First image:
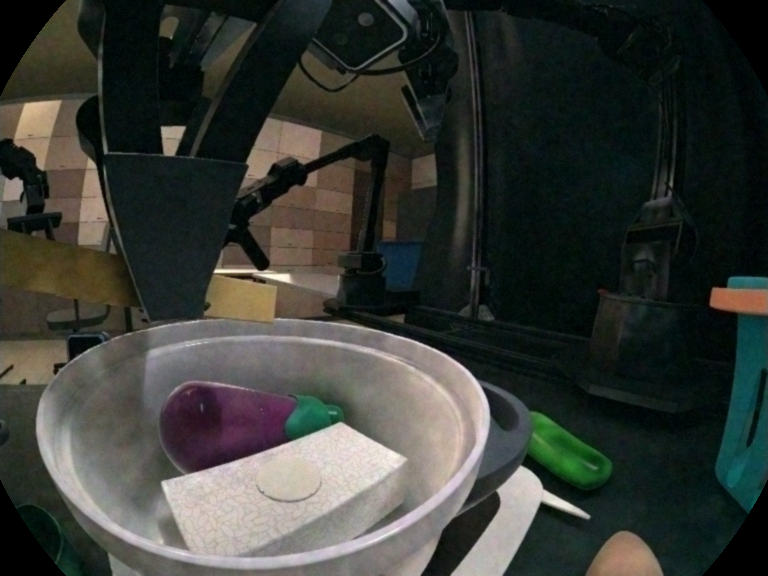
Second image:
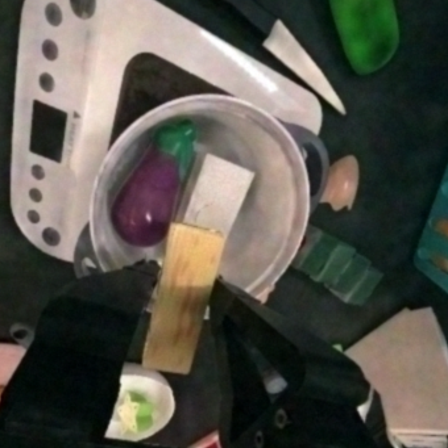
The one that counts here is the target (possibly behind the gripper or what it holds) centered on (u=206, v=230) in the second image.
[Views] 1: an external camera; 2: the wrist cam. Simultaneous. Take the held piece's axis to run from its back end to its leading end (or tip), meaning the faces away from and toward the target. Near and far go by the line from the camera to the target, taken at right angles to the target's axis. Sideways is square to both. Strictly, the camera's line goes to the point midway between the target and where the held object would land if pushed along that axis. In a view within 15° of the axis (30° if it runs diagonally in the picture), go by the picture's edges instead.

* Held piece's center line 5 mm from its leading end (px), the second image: [180, 302]
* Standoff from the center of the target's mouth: 18.5 mm
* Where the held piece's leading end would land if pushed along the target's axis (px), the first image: [132, 381]
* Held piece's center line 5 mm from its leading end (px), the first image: [125, 283]
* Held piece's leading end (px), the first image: [122, 305]
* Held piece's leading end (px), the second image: [179, 299]

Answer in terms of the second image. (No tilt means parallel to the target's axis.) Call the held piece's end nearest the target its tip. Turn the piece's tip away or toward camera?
toward

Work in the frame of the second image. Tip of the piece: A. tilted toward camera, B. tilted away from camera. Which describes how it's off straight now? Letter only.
B
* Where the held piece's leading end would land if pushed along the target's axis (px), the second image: [174, 282]
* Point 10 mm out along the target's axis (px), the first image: [255, 333]
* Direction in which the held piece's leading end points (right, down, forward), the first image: [-0.07, 0.99, -0.13]
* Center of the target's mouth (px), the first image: [257, 369]

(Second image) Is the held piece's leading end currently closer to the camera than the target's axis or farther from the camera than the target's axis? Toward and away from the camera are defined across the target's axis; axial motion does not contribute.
Farther

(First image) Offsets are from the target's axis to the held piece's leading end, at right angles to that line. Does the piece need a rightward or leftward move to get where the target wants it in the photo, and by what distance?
Rightward, 34.1 mm

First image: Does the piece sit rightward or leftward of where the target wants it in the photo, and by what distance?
Leftward, 34.1 mm
